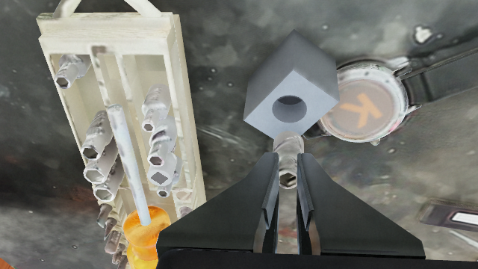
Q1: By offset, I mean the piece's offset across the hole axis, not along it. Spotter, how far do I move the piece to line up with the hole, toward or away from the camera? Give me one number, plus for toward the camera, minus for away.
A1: +3.0 mm
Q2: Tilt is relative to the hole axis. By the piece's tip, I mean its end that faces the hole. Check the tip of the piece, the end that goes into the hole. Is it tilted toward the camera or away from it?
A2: Away from it
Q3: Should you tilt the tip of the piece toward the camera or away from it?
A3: toward
